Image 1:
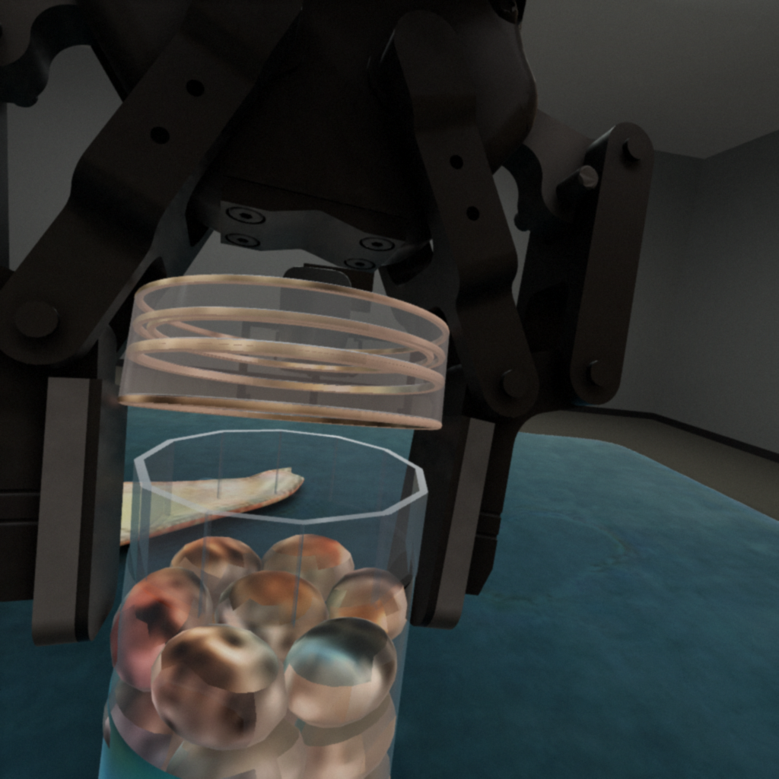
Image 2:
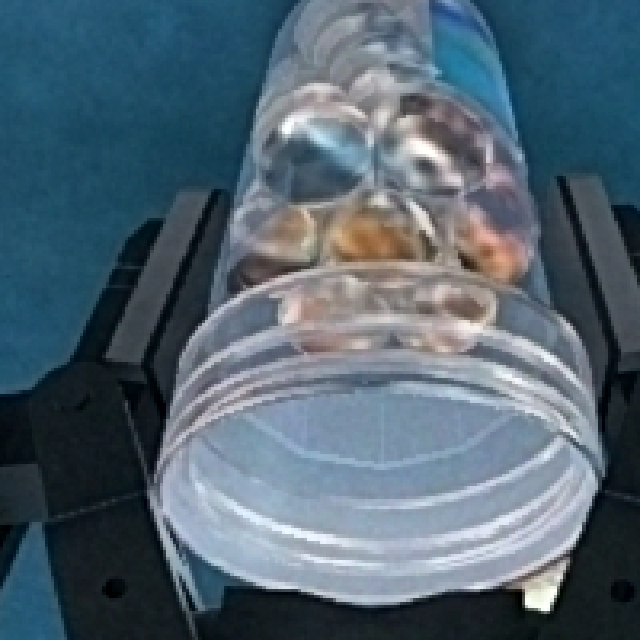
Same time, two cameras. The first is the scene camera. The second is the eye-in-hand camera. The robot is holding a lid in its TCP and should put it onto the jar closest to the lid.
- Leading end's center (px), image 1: [288, 418]
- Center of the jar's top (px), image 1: [289, 464]
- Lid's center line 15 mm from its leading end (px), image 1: [296, 336]
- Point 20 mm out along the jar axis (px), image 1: [300, 350]
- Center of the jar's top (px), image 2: [380, 342]
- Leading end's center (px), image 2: [384, 401]
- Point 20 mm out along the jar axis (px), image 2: [382, 441]
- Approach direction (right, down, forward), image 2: [0.04, -0.36, 0.93]
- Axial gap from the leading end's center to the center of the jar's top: 7.1 mm
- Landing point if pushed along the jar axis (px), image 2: [383, 369]
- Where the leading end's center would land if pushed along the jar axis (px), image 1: [285, 456]

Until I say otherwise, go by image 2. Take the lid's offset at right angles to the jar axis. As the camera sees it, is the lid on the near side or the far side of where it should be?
the far side

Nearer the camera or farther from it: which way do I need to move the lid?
Nearer the camera.

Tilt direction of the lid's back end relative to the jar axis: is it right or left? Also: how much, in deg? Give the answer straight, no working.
Left, 1°

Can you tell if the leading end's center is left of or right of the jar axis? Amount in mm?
Right, 0.4 mm

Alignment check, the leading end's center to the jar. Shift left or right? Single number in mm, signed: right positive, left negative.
-0.4

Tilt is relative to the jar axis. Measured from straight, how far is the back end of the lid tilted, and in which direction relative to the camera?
14°, away from the camera

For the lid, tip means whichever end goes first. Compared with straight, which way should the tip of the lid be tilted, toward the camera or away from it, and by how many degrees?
Away from the camera, 14°

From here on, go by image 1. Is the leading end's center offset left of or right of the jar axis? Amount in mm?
Left, 0.9 mm

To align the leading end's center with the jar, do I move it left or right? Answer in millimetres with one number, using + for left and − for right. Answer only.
-0.9
